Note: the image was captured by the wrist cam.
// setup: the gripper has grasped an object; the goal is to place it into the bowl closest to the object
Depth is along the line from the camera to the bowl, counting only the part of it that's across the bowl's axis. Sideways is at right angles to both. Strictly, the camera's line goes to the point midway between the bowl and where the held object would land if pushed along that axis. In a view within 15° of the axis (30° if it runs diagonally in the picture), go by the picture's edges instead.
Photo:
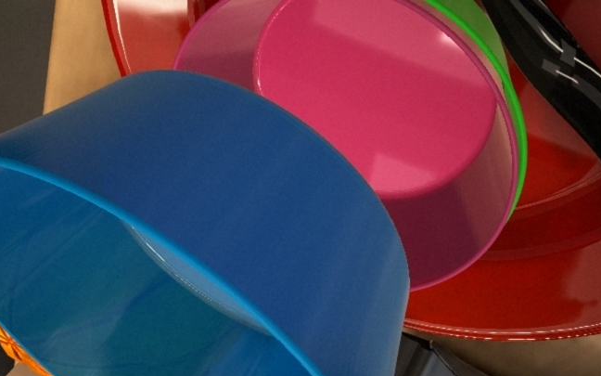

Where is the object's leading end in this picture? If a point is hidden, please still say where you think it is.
(240,220)

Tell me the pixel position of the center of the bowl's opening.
(323,158)

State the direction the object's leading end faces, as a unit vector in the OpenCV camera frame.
[0.51, -0.67, 0.54]

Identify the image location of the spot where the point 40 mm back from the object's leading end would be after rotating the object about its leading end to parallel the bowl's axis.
(163,324)

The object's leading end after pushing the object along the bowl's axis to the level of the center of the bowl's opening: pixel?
(308,128)

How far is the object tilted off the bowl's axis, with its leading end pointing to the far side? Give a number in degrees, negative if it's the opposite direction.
-11

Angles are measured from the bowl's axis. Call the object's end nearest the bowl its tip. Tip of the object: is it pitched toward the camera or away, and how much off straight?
Toward, 11°

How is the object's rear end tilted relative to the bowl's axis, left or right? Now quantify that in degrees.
left, 1°

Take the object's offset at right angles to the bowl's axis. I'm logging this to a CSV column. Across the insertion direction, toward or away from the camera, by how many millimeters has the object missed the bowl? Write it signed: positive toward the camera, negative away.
6.4

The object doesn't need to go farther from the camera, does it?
Yes, it does.
